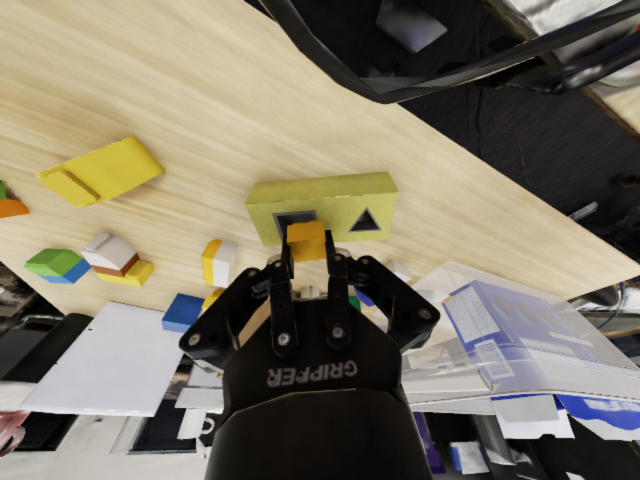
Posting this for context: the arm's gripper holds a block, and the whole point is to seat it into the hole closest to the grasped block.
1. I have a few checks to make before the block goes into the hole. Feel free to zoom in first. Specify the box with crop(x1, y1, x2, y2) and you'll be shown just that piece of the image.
crop(250, 170, 360, 280)
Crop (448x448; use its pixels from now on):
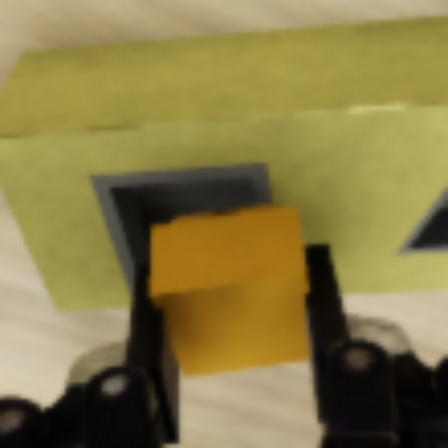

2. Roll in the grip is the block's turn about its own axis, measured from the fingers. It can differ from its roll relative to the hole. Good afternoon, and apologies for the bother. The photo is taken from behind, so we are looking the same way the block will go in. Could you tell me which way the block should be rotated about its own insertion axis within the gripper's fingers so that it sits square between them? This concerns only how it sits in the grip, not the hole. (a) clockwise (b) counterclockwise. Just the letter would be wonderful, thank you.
a

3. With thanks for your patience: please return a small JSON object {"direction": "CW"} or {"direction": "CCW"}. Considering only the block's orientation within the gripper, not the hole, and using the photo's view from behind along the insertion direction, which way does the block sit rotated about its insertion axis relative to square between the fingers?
{"direction": "CCW"}

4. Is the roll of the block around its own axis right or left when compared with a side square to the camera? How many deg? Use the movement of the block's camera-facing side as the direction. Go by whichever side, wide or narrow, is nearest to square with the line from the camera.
Left, 7°

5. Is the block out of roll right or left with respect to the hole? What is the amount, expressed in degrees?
Left, 1°

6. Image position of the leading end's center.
(235, 247)

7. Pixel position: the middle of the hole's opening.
(193, 237)

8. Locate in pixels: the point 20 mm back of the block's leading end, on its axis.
(239, 315)

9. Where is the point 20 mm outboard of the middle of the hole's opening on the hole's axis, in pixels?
(184, 297)

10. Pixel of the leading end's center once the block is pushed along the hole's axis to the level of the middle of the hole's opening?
(235, 239)

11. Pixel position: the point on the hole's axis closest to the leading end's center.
(192, 245)

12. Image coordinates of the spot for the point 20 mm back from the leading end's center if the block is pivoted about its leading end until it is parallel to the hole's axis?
(229, 309)
